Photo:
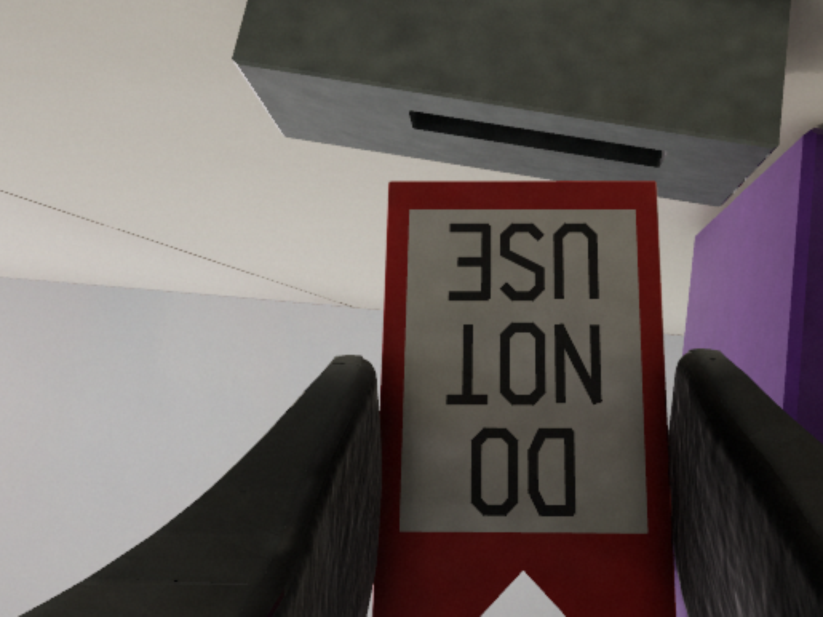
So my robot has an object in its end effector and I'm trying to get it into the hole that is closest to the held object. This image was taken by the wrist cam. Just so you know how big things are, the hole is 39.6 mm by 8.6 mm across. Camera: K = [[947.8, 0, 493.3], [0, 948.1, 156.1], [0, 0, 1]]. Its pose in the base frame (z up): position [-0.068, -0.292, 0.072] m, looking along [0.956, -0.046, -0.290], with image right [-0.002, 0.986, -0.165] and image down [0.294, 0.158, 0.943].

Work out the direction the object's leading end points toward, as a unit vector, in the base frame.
[-0.01, -0.16, -0.99]
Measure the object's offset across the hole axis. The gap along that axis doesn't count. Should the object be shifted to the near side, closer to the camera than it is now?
No
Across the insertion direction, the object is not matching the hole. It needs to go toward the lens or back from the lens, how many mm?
Back from the lens, 14 mm.
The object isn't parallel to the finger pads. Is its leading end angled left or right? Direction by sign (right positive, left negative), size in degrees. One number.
0
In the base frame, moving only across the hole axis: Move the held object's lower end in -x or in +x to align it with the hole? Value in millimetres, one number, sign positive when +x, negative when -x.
14
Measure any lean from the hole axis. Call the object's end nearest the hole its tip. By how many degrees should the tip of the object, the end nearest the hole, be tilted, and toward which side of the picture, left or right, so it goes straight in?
9° to the right
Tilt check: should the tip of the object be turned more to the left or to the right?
right
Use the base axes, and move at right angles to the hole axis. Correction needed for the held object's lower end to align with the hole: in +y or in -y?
+y
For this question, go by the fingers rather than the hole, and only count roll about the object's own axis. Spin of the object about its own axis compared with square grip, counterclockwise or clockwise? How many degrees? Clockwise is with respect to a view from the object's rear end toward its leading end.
counterclockwise, 1°
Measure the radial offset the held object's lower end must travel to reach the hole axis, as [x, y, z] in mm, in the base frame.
[14.4, 0.9, 0.0]
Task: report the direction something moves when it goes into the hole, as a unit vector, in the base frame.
[0.00, 0.00, -1.00]
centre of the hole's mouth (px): (536,139)
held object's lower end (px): (522,185)
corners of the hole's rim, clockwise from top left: (408,110), (668,151), (659,167), (412,128)
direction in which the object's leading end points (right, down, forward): [0.01, -0.96, 0.28]
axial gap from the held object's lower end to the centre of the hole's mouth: 12 mm
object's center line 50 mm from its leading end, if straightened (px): (457,577)
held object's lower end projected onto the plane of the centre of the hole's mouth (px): (534,106)
